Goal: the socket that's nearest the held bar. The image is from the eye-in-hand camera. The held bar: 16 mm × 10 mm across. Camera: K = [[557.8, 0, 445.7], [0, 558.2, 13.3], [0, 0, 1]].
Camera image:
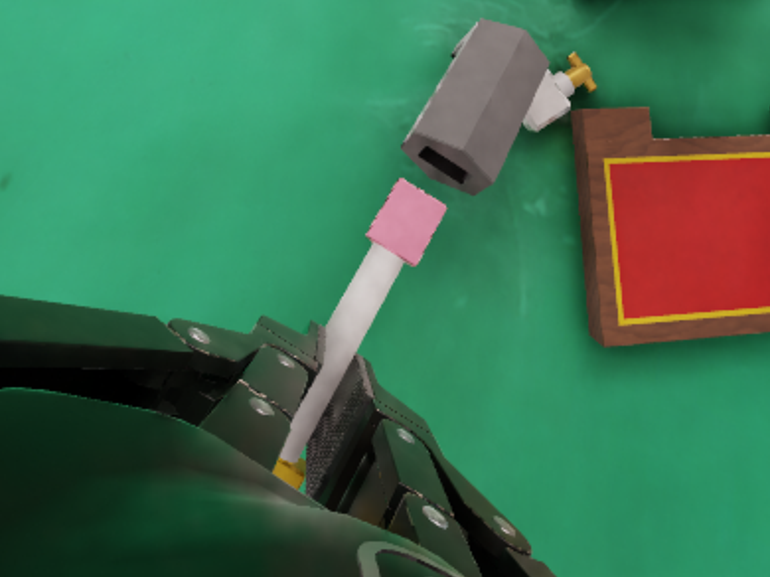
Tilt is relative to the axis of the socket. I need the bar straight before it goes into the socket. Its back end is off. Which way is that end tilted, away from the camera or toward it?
Away from the camera.
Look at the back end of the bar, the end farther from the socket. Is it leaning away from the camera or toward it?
Away
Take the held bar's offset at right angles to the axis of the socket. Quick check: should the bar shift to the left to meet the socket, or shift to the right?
It should shift to the right.
